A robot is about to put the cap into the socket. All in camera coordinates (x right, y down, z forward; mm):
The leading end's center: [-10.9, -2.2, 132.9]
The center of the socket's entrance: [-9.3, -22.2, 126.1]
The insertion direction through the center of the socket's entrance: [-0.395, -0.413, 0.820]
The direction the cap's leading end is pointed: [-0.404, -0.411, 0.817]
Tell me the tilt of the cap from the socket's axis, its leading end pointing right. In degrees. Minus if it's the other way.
-0.5
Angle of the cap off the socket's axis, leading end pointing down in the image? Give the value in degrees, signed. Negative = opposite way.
0.0
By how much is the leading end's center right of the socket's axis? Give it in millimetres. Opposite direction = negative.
-3
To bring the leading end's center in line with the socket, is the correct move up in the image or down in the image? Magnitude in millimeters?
21 mm up
